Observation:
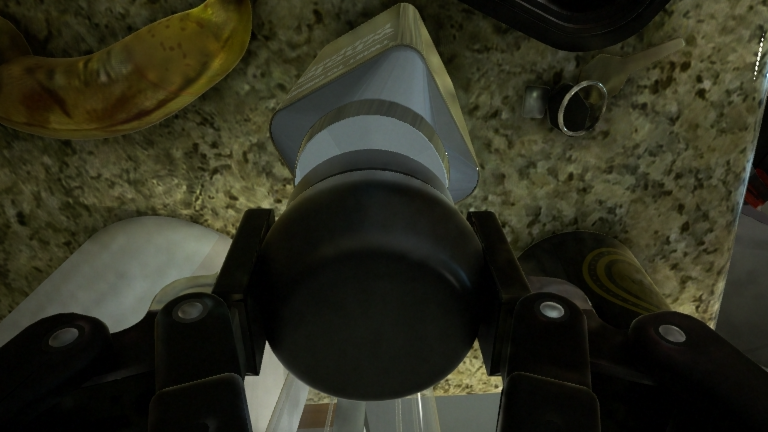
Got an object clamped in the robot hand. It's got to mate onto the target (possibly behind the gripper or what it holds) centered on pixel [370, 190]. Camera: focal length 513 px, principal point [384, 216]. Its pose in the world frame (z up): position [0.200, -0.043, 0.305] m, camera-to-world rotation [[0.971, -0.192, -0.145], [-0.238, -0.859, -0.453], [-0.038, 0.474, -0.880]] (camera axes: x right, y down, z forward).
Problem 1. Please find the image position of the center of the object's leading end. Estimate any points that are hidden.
[370, 228]

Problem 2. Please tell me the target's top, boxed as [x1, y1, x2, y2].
[293, 115, 448, 255]

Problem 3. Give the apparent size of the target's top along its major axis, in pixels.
157 px

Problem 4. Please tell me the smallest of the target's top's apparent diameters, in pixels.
140 px

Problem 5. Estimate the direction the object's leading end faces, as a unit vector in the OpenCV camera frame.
[-0.04, -0.48, 0.88]

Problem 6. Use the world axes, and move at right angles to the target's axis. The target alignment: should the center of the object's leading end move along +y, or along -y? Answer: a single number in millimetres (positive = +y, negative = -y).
+10

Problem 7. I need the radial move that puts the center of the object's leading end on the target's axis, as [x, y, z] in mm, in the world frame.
[2.4, 10.1, 0.0]

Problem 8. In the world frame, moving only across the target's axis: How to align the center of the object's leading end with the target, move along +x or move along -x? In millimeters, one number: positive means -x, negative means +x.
-2

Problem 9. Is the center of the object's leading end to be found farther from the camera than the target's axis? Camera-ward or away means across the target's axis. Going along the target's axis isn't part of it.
yes

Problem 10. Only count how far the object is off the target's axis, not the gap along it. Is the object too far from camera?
Yes

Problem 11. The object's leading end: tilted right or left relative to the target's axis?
left

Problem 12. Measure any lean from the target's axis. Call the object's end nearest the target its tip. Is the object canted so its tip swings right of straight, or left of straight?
Left

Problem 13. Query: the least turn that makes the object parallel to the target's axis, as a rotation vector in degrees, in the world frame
[-1, -4, 0]

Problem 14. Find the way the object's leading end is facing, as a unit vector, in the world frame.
[-0.07, 0.03, -1.00]

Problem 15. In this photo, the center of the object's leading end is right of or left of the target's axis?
right
